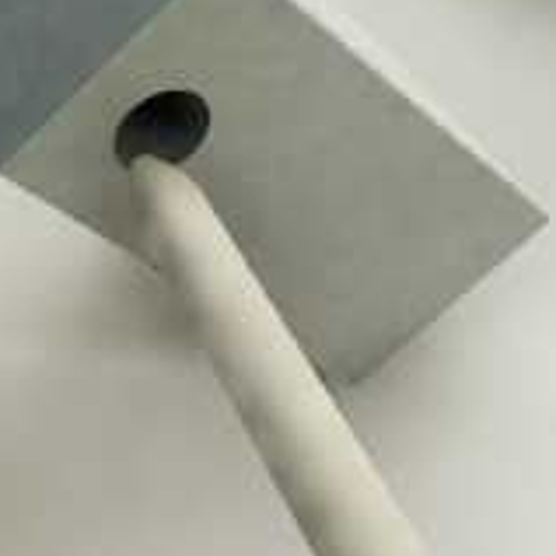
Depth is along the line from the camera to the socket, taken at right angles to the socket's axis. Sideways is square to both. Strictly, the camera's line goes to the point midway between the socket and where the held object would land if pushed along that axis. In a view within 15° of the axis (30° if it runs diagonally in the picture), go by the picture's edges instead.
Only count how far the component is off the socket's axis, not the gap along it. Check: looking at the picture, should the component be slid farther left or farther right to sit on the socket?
Farther right
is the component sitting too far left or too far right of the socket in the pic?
too far left
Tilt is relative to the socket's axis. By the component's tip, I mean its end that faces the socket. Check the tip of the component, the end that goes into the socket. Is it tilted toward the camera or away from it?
Away from it
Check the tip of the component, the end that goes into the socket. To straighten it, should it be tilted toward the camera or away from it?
Toward the camera
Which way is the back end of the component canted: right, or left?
It's canted left.
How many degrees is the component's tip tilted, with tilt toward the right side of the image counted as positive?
3°
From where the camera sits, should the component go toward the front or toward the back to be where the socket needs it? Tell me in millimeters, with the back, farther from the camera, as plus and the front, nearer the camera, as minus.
-1.2 mm
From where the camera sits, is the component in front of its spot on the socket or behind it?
behind
